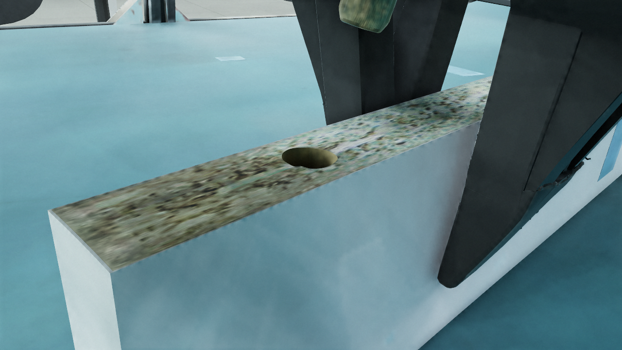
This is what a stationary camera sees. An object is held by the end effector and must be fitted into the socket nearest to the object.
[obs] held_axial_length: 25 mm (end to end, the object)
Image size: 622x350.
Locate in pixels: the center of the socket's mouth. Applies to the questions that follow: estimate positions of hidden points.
[309, 157]

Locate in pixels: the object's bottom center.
[359, 27]

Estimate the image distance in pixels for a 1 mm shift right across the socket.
6.7

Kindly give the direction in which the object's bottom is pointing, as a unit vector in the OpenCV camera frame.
[-0.29, 0.90, 0.33]

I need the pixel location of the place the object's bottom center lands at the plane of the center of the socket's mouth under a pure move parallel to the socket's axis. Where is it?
[347, 144]

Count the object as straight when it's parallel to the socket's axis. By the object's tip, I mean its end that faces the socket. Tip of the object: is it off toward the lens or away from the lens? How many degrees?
Toward the lens, 7°

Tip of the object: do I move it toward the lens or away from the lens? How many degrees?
Away from the lens, 7°

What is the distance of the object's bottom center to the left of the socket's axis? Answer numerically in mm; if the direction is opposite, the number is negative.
-6

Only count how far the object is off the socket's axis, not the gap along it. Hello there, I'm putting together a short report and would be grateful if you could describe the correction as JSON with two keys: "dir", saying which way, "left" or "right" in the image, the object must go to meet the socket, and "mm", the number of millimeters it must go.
{"dir": "left", "mm": 6}

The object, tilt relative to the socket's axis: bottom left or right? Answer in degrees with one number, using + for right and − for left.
-13

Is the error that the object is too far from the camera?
Yes
